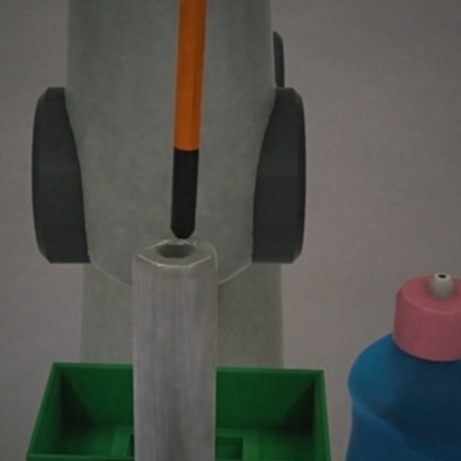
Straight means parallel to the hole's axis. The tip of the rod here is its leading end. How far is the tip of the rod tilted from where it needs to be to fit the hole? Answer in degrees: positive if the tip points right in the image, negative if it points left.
-2°
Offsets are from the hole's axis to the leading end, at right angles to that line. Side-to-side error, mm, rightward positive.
2 mm
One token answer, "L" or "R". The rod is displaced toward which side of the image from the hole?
R
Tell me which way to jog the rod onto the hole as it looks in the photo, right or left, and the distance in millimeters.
Left, 2 millimeters
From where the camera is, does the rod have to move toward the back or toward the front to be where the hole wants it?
front
